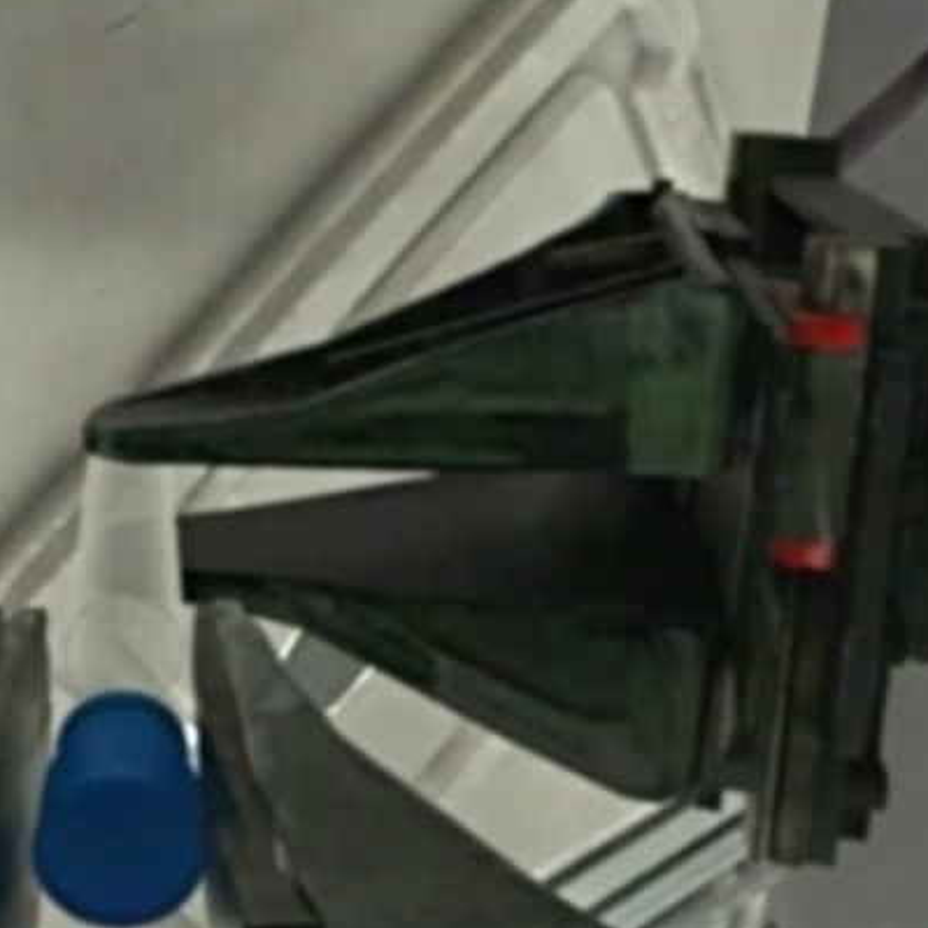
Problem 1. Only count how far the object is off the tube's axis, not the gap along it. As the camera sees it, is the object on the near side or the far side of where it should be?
the near side
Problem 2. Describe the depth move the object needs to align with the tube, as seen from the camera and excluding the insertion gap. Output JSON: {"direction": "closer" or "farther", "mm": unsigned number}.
{"direction": "farther", "mm": 4.6}
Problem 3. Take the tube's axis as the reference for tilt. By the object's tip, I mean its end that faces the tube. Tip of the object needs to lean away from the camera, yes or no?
Yes
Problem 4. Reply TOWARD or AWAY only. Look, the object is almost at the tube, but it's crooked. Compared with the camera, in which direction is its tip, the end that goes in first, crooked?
TOWARD
